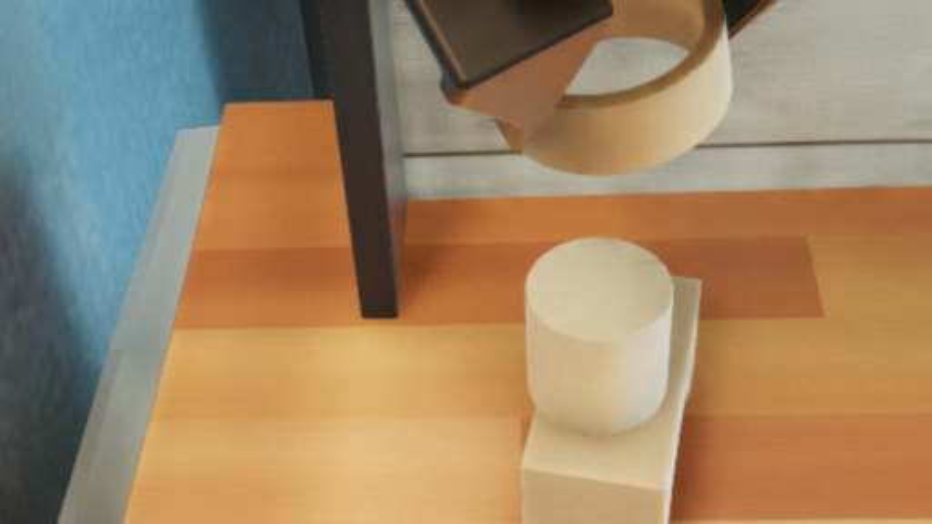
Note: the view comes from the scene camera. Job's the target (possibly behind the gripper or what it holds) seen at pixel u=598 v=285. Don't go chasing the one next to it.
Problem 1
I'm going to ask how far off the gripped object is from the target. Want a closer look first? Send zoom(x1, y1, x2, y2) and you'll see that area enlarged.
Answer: zoom(360, 0, 800, 440)
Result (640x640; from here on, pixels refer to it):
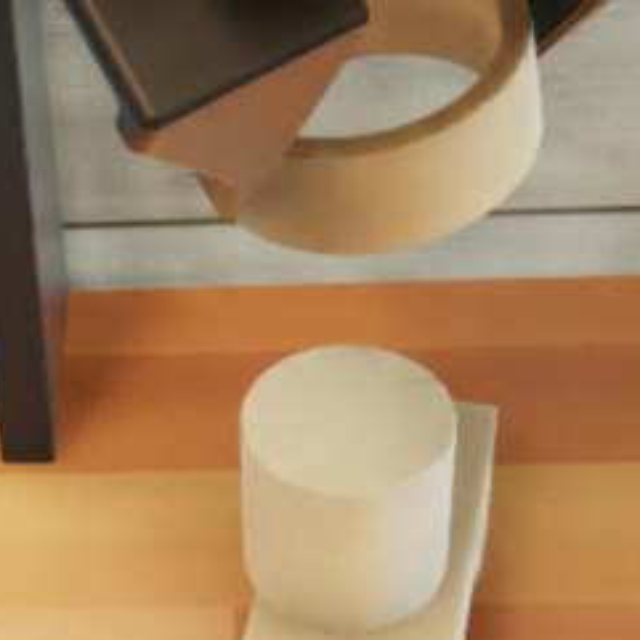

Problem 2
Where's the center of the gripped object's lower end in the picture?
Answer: (372, 141)

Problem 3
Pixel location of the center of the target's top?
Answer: (347, 415)

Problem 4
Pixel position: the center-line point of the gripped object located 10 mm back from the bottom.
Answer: (361, 76)

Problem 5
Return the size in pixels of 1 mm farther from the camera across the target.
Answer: 5.3

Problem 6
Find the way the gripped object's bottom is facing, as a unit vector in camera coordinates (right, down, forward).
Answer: [0.21, 0.68, 0.70]

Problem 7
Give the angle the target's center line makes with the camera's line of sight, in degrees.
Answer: 45

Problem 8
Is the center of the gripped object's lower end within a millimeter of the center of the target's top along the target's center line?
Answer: no

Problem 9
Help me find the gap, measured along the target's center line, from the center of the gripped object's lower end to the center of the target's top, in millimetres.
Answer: 42.8

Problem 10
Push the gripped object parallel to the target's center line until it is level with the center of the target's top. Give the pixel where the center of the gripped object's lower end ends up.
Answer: (365, 396)

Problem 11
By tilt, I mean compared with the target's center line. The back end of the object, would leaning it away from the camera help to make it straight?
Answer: Yes

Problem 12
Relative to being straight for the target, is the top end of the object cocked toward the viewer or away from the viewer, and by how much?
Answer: Toward the viewer, 3°

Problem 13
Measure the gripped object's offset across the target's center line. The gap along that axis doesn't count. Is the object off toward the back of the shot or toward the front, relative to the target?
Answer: Toward the back

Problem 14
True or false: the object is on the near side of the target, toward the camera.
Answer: False

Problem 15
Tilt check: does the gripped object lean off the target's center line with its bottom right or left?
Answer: right

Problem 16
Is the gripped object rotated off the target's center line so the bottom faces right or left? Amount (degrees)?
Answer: 9 degrees right

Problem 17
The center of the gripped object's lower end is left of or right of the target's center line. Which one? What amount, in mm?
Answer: 2.4 mm right

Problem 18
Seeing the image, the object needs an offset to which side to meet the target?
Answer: The left
